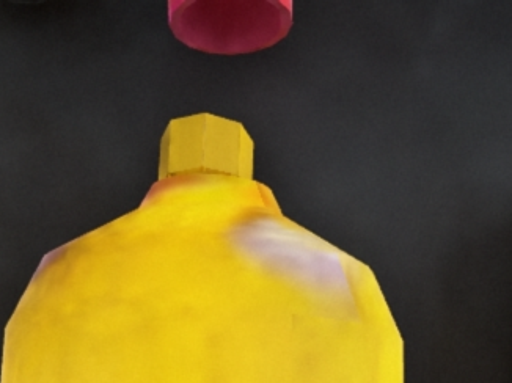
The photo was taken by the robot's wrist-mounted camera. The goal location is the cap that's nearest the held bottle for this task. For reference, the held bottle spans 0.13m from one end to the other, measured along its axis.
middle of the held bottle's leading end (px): (207, 140)
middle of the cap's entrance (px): (230, 23)
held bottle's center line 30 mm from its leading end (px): (198, 314)
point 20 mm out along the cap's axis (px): (231, 149)
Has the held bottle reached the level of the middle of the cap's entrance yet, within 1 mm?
no
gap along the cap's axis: 18 mm
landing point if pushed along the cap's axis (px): (206, 32)
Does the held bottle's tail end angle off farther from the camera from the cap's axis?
no
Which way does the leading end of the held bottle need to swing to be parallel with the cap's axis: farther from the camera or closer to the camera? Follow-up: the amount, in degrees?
closer, 12 degrees
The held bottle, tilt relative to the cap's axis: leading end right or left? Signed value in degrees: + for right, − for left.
+3
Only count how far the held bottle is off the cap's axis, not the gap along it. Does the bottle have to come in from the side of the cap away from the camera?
Yes
